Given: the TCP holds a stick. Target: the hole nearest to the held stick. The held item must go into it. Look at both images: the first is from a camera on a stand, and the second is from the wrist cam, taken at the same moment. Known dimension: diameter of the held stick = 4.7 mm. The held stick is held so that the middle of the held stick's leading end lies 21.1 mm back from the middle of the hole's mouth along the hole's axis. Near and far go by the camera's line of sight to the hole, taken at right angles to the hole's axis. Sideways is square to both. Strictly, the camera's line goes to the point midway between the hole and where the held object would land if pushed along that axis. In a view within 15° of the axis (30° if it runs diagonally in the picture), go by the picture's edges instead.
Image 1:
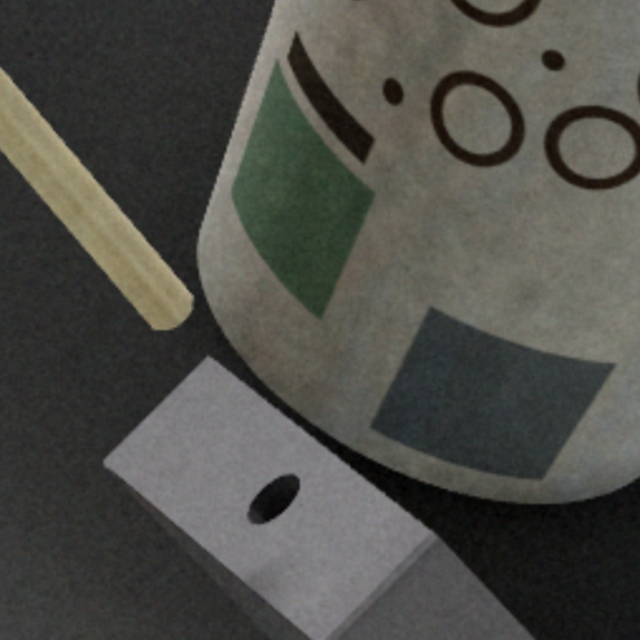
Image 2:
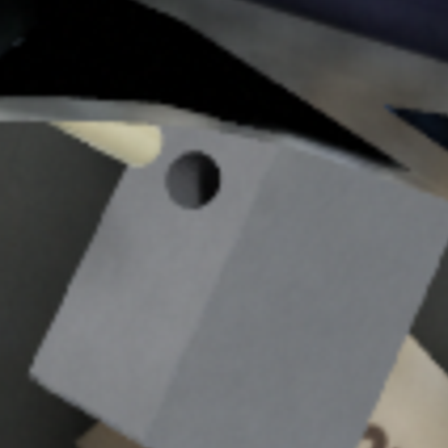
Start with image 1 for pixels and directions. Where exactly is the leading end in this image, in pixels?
(175, 315)
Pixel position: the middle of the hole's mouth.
(273, 499)
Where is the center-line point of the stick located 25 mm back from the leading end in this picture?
(18, 130)
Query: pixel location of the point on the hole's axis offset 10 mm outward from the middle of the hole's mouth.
(208, 430)
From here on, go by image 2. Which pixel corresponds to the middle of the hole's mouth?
(192, 180)
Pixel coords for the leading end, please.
(141, 143)
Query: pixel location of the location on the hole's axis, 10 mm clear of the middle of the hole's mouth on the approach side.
(150, 152)
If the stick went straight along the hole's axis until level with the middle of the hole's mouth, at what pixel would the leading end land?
(232, 203)
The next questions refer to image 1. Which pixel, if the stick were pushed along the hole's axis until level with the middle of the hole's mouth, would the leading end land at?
(313, 462)
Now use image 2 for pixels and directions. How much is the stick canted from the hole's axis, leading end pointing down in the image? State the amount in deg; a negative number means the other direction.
-4
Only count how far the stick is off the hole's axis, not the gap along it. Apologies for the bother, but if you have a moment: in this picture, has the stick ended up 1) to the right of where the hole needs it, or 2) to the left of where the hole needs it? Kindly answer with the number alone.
1
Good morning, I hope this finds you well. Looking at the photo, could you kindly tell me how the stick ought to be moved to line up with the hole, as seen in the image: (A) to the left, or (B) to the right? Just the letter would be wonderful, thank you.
A
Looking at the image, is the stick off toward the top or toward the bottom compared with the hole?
It's off toward the bottom of the image.
